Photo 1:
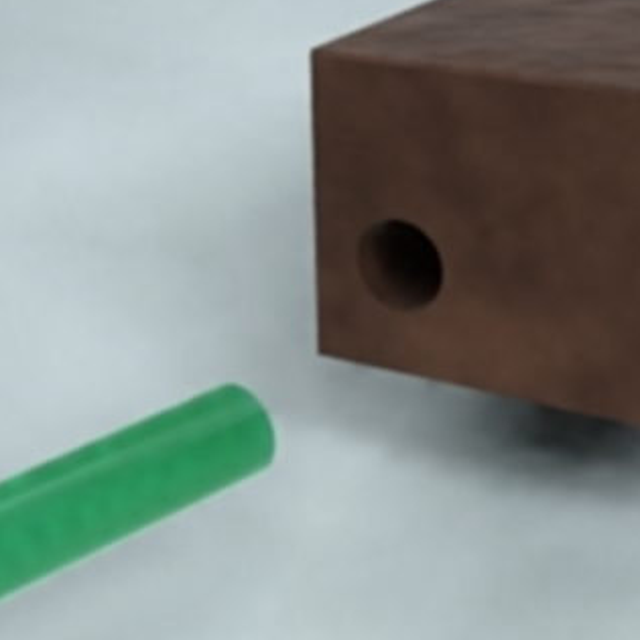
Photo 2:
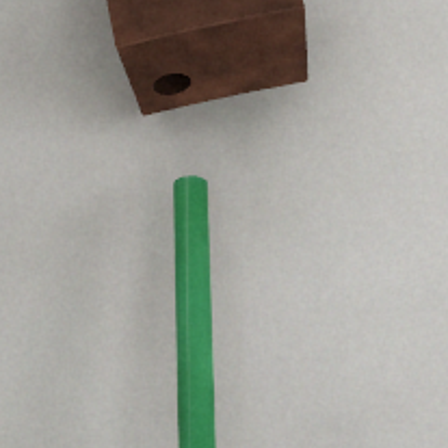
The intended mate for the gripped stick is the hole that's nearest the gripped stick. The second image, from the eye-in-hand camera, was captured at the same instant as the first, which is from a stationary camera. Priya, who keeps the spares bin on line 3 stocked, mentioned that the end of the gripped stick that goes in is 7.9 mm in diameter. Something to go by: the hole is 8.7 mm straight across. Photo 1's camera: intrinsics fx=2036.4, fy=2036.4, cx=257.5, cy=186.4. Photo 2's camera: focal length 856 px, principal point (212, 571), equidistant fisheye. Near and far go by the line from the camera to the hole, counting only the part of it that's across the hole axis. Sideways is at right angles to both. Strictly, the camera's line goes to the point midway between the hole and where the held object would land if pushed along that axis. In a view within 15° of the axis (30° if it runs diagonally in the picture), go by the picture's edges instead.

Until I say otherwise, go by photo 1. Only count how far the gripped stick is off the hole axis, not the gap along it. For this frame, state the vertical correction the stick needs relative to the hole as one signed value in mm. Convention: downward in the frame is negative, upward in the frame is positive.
+5 mm
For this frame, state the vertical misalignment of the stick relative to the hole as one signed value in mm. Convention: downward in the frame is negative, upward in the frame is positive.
-5 mm
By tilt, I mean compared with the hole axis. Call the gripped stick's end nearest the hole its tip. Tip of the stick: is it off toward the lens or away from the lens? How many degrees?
Toward the lens, 6.7°
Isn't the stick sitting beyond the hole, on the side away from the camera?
Yes
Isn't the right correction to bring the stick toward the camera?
Yes
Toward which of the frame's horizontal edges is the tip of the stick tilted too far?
Toward the bottom edge
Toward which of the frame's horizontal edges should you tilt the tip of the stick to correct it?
Toward the top edge
